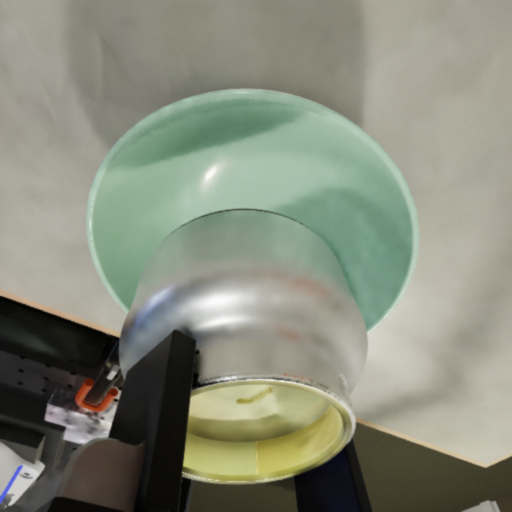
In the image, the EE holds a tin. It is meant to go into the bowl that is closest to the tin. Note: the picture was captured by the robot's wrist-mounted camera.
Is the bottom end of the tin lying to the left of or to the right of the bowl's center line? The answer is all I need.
Left
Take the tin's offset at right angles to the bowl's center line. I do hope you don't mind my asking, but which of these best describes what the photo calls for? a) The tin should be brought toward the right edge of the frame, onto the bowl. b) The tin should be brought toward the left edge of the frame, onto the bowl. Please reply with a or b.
a
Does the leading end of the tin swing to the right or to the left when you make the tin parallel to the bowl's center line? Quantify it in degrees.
Right, 8°
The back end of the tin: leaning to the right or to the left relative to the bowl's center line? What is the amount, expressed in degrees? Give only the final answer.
Right, 8°
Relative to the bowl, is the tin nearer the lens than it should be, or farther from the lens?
Nearer
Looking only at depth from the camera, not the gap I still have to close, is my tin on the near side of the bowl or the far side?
It's on the near side.
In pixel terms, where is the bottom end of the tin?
(242, 291)
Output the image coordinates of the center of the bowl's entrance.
(248, 268)
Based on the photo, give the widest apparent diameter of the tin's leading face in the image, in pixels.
192 px
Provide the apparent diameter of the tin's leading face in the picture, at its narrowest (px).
145 px
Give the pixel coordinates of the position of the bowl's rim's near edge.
(274, 100)
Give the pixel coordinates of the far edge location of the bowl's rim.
(233, 364)
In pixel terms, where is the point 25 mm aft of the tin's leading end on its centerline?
(244, 338)
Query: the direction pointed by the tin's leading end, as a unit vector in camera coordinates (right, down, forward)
[-0.06, -0.59, 0.81]
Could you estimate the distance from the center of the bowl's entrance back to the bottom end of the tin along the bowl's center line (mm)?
18.8 mm
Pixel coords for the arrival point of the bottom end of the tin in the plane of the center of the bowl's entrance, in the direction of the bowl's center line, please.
(247, 264)
